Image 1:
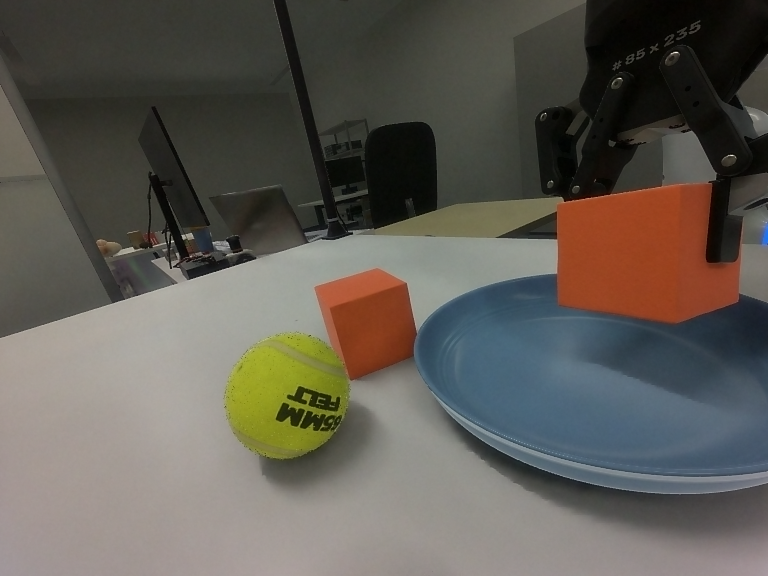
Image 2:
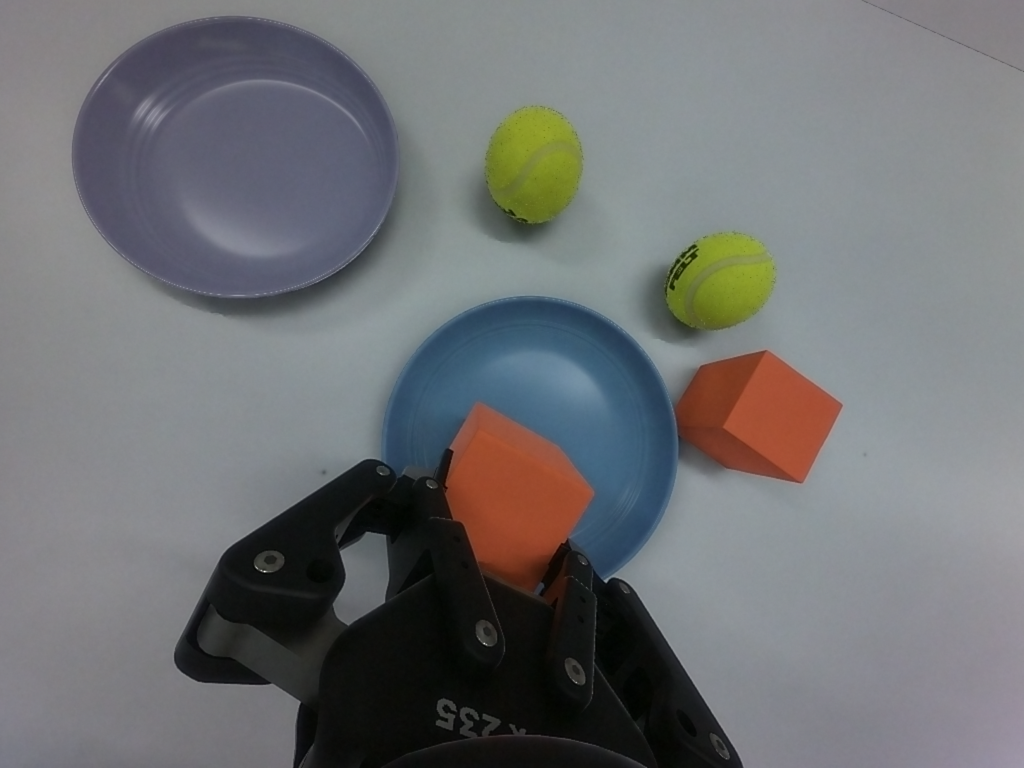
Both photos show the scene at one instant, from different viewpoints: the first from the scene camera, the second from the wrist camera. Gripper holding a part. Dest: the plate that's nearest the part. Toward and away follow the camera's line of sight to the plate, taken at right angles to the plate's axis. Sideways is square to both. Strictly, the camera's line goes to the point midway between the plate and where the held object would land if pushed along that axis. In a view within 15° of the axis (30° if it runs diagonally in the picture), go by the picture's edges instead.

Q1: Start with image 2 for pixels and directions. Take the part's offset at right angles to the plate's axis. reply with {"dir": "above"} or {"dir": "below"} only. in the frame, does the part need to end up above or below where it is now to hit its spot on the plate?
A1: {"dir": "above"}

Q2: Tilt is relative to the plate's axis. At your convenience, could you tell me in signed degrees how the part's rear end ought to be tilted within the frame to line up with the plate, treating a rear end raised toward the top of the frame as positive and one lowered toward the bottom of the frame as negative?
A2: +12°

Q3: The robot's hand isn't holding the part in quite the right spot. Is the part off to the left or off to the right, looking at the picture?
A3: It's off to the left.

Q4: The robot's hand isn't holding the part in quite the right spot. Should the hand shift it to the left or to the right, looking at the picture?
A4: It should shift it to the right.

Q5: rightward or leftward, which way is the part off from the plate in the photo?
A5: leftward
